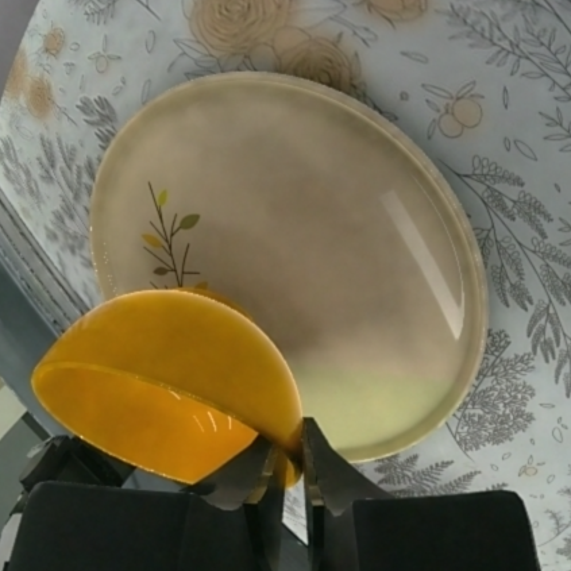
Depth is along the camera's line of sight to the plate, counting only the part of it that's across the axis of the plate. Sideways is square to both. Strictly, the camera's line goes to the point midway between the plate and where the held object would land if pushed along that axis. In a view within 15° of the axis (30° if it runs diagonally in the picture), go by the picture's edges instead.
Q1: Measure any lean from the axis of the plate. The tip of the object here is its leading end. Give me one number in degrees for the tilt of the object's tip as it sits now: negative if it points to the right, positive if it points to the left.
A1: +19°
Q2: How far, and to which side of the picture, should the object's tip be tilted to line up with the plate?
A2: 19° to the right
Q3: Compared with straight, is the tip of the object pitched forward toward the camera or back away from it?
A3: The tip is pitched forward toward the camera.
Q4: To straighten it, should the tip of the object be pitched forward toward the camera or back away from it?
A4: The tip should be pitched back away from the camera.
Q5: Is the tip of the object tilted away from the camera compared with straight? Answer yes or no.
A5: no
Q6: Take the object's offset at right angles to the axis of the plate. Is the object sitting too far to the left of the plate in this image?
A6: Yes
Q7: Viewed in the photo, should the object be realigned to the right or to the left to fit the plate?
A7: Right
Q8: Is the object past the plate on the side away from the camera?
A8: Yes
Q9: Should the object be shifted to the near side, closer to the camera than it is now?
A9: Yes
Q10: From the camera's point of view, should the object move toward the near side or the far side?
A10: Toward the near side.
